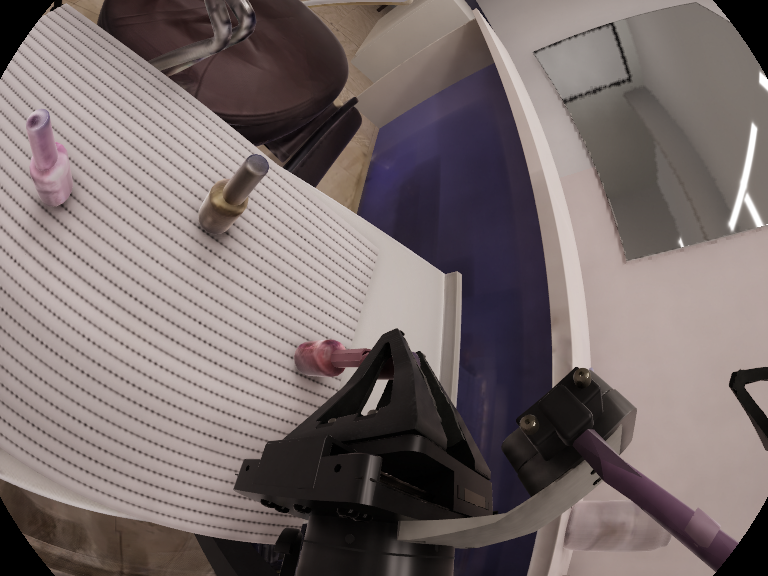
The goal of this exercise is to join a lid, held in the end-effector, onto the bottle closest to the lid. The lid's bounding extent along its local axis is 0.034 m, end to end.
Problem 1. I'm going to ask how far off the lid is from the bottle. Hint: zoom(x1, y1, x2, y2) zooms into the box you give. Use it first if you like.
zoom(310, 310, 410, 410)
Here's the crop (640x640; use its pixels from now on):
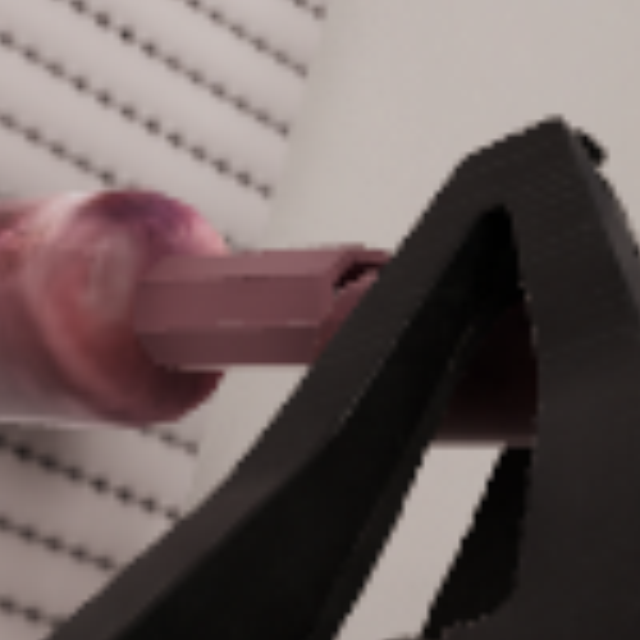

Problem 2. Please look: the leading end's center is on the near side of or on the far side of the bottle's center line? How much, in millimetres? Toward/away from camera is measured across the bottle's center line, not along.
Near side, 3 mm

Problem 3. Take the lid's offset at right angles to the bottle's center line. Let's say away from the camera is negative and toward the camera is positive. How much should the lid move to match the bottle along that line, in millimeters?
-3 mm

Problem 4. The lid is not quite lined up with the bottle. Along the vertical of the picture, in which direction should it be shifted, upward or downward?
Upward

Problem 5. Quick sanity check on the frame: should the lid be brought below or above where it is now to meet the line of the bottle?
Above

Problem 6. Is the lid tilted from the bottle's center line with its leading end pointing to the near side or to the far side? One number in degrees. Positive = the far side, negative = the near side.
-1

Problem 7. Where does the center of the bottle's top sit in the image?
(366, 306)

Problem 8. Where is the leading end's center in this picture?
(372, 360)

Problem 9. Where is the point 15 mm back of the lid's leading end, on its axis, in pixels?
(491, 358)

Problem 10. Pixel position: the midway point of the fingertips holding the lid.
(591, 233)

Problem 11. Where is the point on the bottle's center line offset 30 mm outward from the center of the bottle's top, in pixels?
(608, 295)

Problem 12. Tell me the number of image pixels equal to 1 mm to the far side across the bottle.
7.6

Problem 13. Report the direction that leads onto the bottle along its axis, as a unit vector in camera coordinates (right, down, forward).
[-0.72, 0.19, 0.67]

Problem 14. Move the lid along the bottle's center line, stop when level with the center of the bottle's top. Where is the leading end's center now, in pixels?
(341, 360)

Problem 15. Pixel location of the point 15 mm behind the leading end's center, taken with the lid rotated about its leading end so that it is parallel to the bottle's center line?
(490, 358)

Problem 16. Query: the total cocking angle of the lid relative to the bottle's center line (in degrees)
1°
